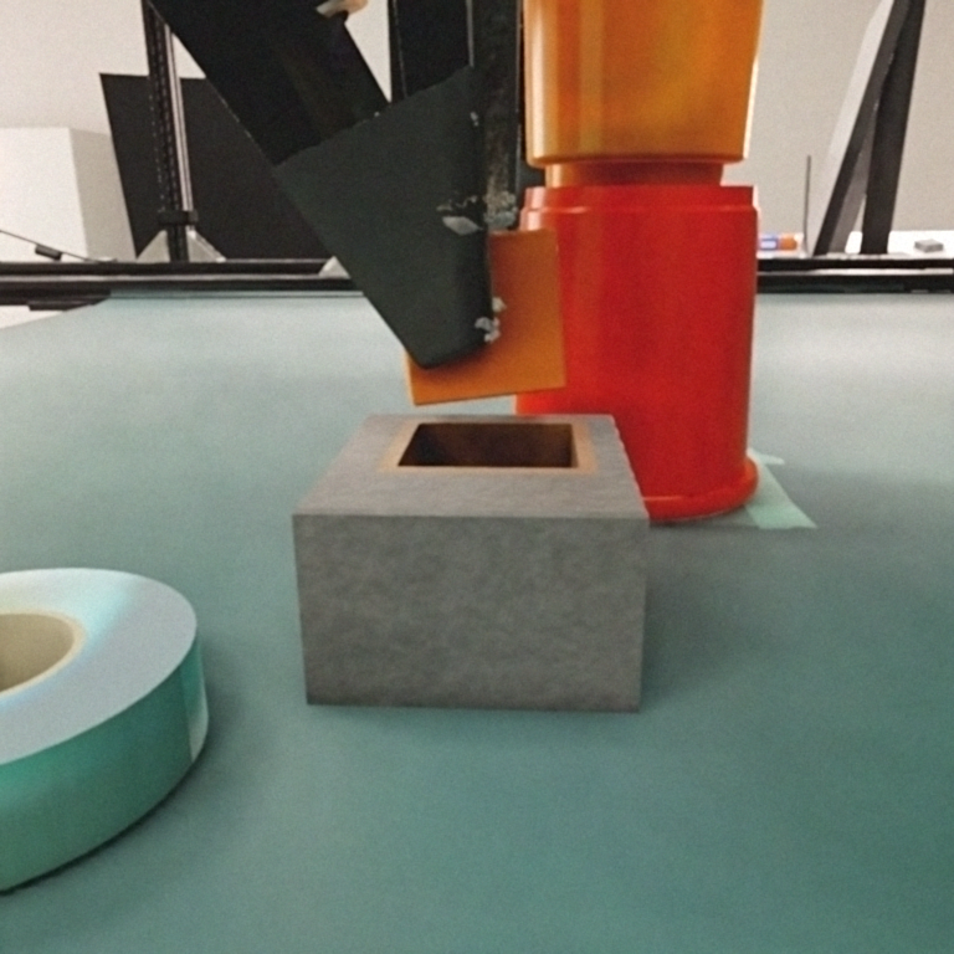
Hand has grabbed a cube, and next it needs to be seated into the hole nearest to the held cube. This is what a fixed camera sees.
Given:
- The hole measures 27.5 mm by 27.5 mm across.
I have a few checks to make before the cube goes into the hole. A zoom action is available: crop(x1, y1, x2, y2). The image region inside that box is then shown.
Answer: crop(340, 190, 730, 580)
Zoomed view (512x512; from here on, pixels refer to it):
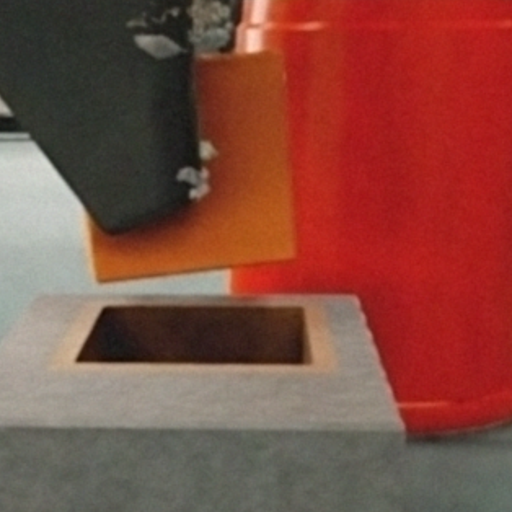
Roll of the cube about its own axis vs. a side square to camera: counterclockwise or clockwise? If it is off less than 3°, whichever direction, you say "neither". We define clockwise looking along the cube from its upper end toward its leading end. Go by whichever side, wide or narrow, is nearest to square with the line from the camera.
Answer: Counterclockwise
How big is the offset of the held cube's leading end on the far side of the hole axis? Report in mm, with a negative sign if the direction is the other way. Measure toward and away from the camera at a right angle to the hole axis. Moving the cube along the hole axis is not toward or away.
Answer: 8.0
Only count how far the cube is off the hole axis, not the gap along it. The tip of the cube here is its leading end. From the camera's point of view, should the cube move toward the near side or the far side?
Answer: Toward the near side.
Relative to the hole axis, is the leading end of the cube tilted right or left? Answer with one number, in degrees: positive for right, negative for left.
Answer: 5
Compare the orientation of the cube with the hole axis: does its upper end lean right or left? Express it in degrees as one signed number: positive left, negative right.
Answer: 5
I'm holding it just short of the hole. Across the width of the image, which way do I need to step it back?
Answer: To the right.
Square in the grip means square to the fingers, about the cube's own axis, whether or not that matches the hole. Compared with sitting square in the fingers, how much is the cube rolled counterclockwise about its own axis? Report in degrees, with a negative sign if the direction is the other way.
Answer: 15
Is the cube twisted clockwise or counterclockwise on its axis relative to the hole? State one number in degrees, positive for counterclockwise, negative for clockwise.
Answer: 10
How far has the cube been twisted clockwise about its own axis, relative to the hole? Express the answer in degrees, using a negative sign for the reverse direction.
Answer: -10
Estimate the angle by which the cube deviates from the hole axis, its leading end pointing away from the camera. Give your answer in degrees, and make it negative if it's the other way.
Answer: -2
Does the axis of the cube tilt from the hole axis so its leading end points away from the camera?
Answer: No
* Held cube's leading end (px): (185, 257)
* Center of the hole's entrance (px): (198, 332)
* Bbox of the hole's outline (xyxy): [72, 305, 314, 365]
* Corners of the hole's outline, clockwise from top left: (103, 305), (304, 306), (314, 365), (72, 363)
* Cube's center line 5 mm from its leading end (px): (181, 219)
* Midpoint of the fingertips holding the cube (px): (165, 160)
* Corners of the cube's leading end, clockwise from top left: (87, 253), (261, 234), (298, 262), (95, 286)
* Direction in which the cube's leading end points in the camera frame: [0.10, 0.96, 0.27]
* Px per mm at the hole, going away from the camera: 2.1
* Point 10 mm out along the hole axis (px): (197, 253)
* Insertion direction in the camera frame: [0.01, 0.95, 0.30]
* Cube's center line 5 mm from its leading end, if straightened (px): (185, 219)
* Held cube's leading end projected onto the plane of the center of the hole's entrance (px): (186, 316)
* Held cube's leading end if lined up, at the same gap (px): (197, 270)
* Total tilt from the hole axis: 5°
